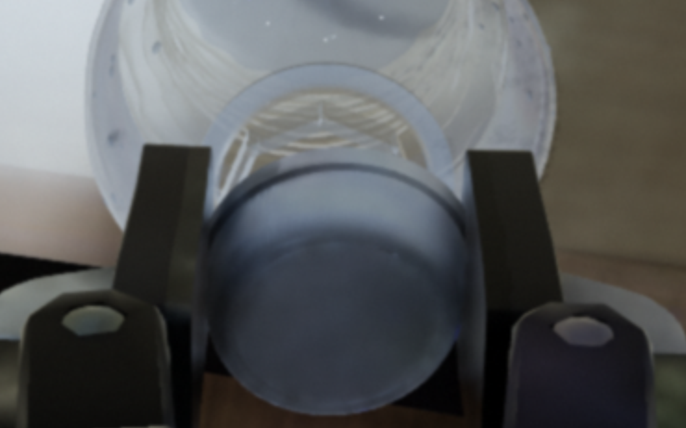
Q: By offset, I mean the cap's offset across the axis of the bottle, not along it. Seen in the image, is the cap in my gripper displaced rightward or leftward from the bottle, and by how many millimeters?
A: Rightward, 2 mm
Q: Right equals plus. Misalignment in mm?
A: 2 mm
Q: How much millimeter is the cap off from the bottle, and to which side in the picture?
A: 2 mm to the right
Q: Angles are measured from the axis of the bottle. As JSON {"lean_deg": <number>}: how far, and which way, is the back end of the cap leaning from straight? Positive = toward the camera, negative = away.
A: {"lean_deg": -15}
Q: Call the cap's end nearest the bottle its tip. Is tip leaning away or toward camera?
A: toward
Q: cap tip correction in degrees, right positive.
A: -2
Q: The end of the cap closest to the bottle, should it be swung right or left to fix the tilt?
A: It should be swung left.
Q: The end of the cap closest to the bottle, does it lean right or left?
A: It leans right.
